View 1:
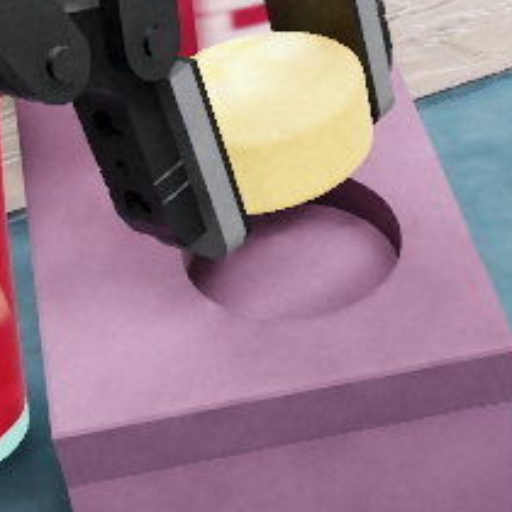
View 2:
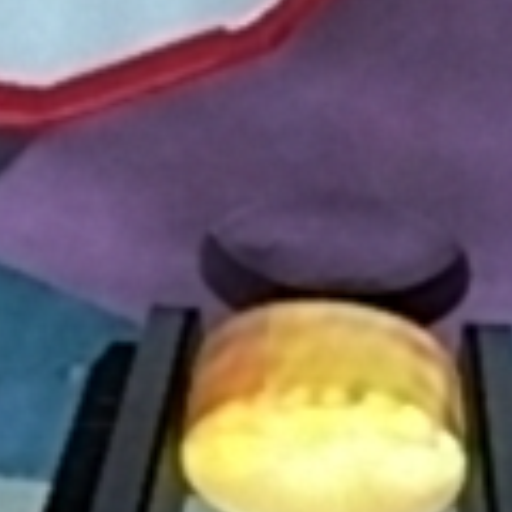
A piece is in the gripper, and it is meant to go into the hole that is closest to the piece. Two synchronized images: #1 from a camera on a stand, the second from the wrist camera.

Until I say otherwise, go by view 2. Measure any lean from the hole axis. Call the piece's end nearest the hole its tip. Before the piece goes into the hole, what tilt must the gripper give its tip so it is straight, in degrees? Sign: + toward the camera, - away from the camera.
+10°
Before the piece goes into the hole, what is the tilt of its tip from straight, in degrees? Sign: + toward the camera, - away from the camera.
-10°
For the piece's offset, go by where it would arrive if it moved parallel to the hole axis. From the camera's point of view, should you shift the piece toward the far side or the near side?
The far side
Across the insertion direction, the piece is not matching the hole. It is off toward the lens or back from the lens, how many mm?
Toward the lens, 3 mm.
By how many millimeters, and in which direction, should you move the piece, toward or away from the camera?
3 mm away from the camera
